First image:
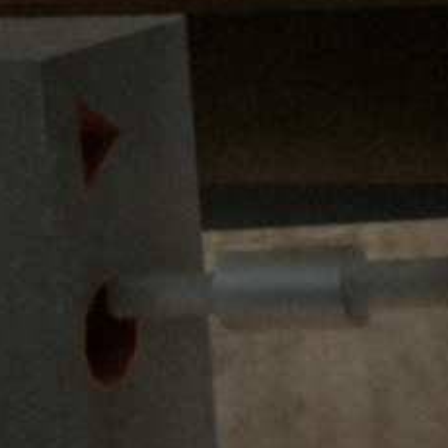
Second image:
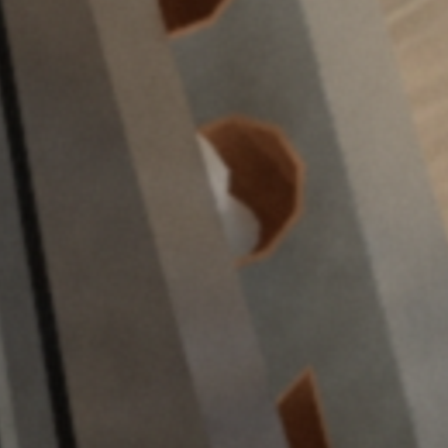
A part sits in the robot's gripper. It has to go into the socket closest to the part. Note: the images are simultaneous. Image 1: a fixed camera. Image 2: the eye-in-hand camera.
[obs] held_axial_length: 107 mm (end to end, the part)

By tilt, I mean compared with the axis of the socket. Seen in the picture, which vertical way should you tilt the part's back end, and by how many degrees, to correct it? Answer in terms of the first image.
Down, 6°

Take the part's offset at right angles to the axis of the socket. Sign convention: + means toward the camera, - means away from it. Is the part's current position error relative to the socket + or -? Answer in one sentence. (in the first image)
The error is +.

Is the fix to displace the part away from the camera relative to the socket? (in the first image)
Yes

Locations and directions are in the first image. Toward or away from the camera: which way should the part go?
Away from the camera

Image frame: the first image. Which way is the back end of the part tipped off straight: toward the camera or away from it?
The back end is tipped toward the camera.

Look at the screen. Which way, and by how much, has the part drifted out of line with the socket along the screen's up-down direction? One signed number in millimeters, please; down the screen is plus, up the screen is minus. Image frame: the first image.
-4 mm

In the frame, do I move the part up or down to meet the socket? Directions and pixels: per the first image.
down

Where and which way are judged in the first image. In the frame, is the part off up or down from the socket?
up
